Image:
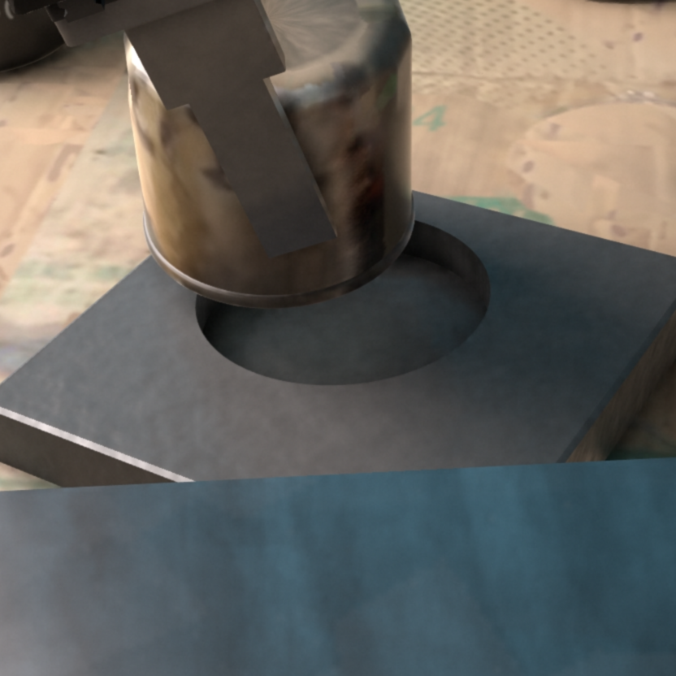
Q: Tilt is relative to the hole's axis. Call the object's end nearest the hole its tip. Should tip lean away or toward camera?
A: toward
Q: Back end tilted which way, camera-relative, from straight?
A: Toward the camera.
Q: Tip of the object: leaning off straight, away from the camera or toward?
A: Away
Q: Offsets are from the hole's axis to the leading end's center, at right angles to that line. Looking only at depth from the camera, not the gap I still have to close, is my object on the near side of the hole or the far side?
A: It's on the far side.
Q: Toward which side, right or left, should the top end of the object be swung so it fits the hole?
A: left
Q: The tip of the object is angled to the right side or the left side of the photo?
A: It is angled to the left side.
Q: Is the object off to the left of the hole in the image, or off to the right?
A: It's off to the left.
